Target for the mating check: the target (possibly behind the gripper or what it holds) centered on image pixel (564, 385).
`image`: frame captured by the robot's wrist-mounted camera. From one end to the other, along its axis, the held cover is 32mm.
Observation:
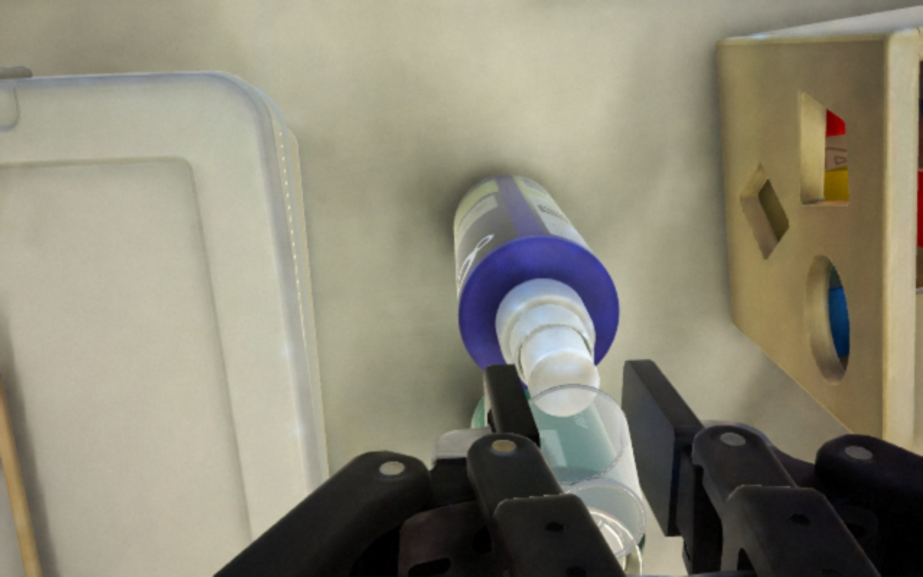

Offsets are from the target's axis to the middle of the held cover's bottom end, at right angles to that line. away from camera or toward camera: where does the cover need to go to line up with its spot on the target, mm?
toward camera, 2.3 mm
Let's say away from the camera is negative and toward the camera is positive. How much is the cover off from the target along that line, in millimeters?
-2.3 mm
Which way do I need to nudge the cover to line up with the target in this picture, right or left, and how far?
Right, 2.7 mm
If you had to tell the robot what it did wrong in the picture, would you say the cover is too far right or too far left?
I'd say it's too far left.
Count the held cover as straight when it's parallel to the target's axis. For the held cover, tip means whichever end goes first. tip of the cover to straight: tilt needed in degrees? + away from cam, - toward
+3°
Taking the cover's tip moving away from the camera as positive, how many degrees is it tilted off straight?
-3°
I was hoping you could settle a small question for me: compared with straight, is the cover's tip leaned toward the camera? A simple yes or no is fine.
Yes
